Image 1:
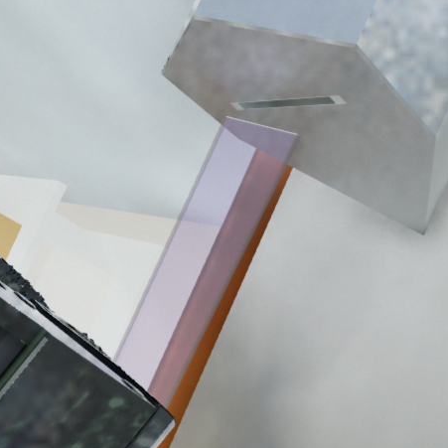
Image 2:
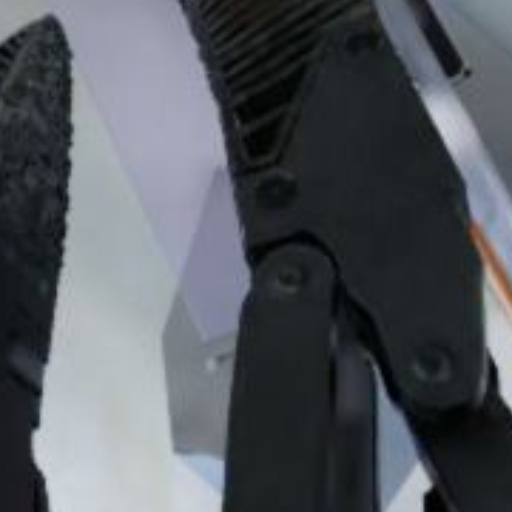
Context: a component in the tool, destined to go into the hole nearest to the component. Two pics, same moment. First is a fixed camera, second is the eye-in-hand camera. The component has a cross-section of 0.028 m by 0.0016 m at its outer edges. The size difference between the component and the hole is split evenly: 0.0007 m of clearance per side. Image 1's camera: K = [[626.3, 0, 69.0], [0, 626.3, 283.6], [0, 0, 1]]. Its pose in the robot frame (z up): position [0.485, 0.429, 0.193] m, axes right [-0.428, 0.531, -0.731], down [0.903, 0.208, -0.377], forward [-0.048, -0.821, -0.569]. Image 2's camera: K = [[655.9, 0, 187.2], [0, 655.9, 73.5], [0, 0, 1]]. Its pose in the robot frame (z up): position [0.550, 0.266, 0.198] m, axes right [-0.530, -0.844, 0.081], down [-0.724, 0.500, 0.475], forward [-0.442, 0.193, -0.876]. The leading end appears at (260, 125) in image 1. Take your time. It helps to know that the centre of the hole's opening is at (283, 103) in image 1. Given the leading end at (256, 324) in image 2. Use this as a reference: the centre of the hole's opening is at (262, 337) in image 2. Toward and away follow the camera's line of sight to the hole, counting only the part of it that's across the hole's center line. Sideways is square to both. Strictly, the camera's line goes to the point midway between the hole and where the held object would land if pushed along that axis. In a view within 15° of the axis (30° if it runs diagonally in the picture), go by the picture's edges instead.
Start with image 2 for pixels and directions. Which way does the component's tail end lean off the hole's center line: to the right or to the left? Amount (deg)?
right, 15°

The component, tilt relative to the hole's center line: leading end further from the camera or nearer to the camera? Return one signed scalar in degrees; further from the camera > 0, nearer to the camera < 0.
-5

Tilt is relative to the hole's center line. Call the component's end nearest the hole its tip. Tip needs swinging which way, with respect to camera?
Away from the camera.

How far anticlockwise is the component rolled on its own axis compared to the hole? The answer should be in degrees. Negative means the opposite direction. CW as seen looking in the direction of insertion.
1

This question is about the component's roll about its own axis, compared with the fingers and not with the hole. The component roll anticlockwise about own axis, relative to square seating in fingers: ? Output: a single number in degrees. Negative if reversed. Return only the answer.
6

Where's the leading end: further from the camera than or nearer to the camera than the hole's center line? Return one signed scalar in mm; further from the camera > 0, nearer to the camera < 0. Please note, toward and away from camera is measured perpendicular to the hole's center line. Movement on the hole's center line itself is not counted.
-2.7

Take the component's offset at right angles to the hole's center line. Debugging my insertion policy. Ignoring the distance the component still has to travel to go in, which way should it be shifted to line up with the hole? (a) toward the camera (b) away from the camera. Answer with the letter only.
b
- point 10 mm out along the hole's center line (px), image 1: (267, 138)
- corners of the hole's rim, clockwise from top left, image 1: (237, 103), (329, 96), (336, 103), (244, 109)
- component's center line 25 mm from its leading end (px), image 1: (217, 215)
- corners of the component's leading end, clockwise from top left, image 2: (205, 340), (307, 304), (308, 308), (206, 344)
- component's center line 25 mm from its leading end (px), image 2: (223, 246)
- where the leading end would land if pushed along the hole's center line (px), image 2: (270, 340)
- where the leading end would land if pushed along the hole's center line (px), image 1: (272, 99)

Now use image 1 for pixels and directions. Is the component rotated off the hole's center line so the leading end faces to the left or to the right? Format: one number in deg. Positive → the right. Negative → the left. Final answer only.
1

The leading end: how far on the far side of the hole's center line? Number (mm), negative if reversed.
0.1
